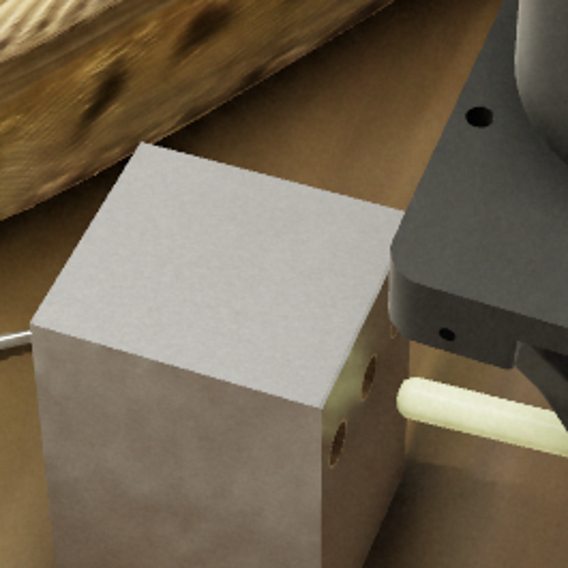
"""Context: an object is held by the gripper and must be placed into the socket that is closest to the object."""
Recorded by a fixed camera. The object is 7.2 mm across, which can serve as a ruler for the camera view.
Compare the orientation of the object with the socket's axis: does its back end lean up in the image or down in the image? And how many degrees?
Up, 2.1°

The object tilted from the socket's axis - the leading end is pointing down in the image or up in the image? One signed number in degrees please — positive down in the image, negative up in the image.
2.1

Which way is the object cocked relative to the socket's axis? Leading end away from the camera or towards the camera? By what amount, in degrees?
Away, 3.1°

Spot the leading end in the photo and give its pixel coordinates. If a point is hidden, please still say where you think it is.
[399, 394]

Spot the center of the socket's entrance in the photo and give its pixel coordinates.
[368, 377]

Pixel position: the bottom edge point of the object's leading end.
[395, 413]

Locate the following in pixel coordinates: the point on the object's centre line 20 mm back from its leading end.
[509, 421]

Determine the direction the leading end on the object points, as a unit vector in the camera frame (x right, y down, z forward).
[-0.92, -0.19, 0.35]

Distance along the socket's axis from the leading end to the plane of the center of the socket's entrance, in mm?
6.4 mm

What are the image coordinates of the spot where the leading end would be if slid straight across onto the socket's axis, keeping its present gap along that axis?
[403, 387]

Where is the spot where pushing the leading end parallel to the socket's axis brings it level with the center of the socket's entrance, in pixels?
[365, 384]

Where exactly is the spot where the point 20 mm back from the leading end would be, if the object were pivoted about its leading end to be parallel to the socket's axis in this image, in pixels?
[509, 426]

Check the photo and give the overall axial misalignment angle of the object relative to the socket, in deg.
3.7°
